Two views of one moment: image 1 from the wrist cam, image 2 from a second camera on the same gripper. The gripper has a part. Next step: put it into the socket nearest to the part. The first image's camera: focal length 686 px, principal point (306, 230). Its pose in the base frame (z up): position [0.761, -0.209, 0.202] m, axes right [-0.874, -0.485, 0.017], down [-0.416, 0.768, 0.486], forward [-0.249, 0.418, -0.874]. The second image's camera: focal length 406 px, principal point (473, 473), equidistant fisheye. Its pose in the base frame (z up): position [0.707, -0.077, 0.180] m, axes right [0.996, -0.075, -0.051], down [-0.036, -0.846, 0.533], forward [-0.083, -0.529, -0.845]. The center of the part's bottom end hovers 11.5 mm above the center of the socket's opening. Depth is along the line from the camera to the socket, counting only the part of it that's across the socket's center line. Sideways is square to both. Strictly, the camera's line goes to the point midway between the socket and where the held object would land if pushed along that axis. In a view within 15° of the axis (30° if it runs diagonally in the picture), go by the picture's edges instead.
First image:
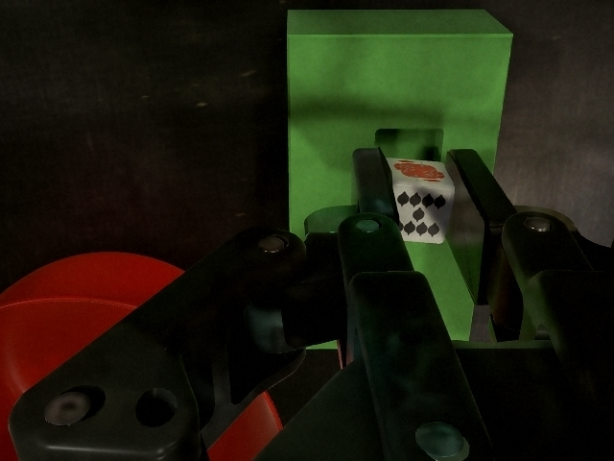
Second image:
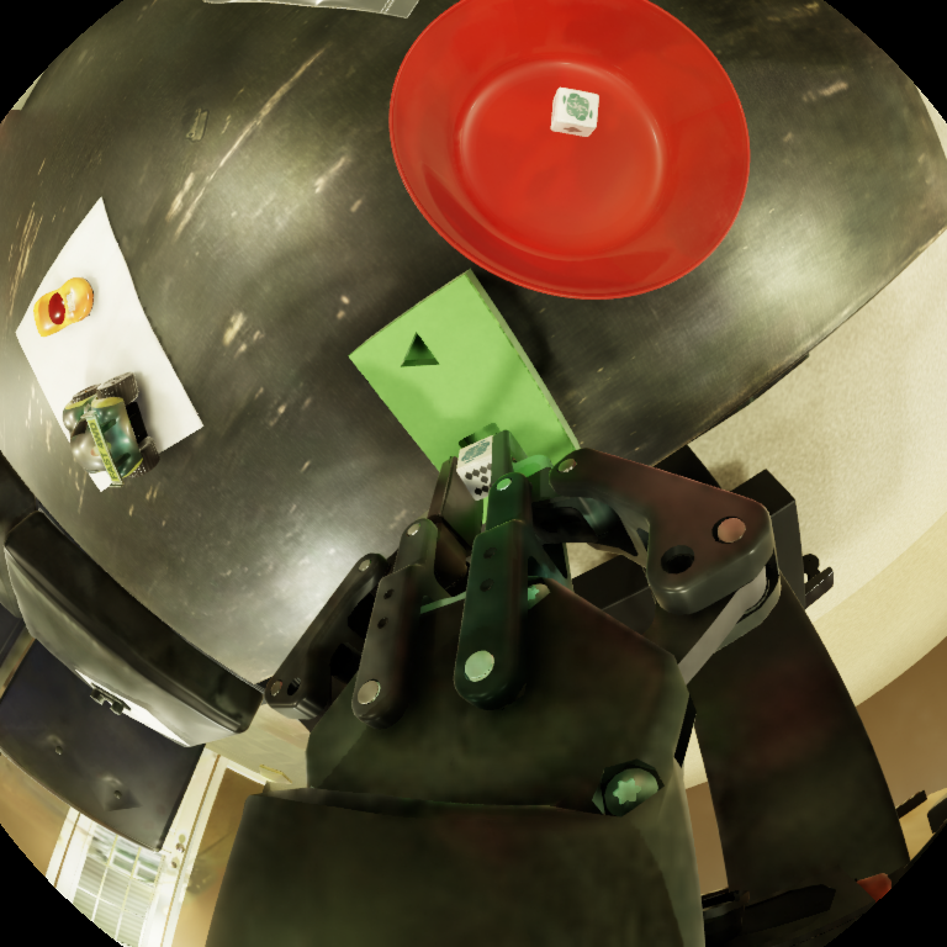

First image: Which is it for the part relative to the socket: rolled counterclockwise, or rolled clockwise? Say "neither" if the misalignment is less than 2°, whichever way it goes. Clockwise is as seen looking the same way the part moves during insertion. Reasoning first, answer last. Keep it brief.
Across its leading end, its midline runs from (377, 184) to (438, 189)
Matched to the socket, that would run from (377, 186) to (438, 186)
So it's rolled about 6° clockwise
Answer: clockwise
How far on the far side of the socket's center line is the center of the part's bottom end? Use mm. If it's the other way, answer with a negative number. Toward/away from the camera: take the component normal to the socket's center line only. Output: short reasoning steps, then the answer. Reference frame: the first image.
The first image: leading end at (408, 186), socket at (407, 160)
The second image: leading end at (485, 456), socket at (486, 448)
Let g be the gap along the axis, d the offset away from the first image's camera, and s the offset to the right in the first image
s ≈ -2.0 mm
In the first image it looks 6.4 mm out along the axis: 0.42 g + 0.91 d + 0.01 s = 6.4
In the second image it looks 3.2 mm out along the axis: 0.48 g - 0.49 d + 0.73 s = 3.2
Solving: g = 11.5 mm, d = 1.7 mm
Answer: 1.7
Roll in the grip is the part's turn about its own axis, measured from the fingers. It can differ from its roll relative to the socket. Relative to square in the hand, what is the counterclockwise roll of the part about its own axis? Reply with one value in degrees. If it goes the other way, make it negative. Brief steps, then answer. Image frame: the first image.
Across its leading end, its midline runs from (377, 184) to (438, 189)
Square in the fingers, that would run from (377, 186) to (438, 186)
So it's rolled about 5° clockwise
Answer: -5
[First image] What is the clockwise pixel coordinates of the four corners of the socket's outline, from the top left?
(374, 128), (444, 128), (437, 190), (371, 191)
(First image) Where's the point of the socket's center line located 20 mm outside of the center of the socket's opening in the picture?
(418, 192)
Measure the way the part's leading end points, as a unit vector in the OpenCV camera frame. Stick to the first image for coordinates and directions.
[-0.02, -0.48, 0.88]
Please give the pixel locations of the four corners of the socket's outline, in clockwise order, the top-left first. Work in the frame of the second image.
(456, 442), (494, 421), (516, 454), (480, 474)
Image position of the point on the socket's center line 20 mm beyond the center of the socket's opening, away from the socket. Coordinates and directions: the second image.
(485, 474)
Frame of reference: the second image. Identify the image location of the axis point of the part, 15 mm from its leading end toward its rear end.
(484, 477)
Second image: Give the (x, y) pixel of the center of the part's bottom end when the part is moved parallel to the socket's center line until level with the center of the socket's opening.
(486, 443)
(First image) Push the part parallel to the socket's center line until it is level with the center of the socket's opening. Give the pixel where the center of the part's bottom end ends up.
(401, 168)
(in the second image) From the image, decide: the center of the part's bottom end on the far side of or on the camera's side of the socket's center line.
camera's side
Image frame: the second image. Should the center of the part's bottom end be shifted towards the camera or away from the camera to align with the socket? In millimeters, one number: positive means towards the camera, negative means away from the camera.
-2.7
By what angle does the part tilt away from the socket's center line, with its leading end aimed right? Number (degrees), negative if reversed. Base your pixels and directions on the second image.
0
